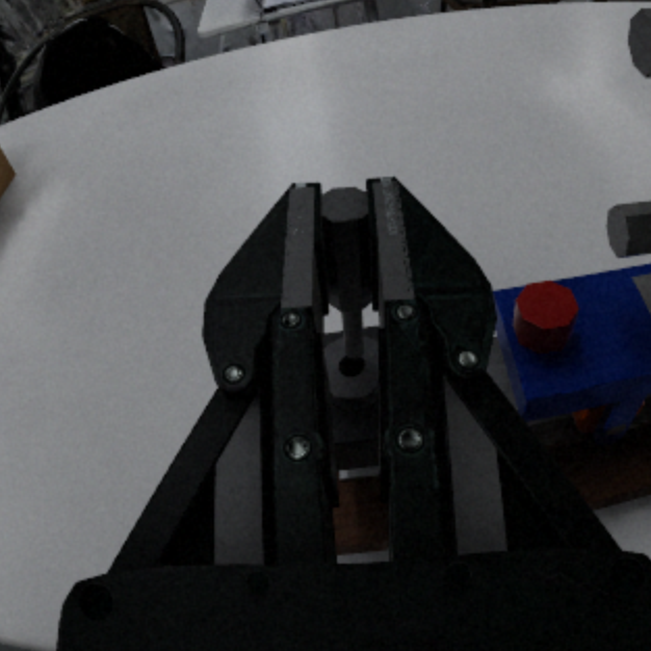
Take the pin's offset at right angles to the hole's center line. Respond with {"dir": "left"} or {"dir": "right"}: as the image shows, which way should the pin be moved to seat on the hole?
{"dir": "left"}
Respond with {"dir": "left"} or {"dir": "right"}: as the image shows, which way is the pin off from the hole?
{"dir": "right"}
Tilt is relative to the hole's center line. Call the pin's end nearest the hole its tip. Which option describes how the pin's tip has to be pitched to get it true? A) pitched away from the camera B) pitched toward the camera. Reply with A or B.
A
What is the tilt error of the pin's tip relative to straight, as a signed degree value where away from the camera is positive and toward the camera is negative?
-3°
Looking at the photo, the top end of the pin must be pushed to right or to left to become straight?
left
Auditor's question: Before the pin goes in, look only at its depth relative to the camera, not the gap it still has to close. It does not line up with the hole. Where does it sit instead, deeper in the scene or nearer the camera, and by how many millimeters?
Deeper in the scene, 1.4 mm
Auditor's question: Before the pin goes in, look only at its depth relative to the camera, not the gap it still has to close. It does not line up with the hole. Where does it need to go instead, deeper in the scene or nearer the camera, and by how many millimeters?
Nearer the camera, 1.4 mm
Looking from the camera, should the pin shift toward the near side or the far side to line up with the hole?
Near side
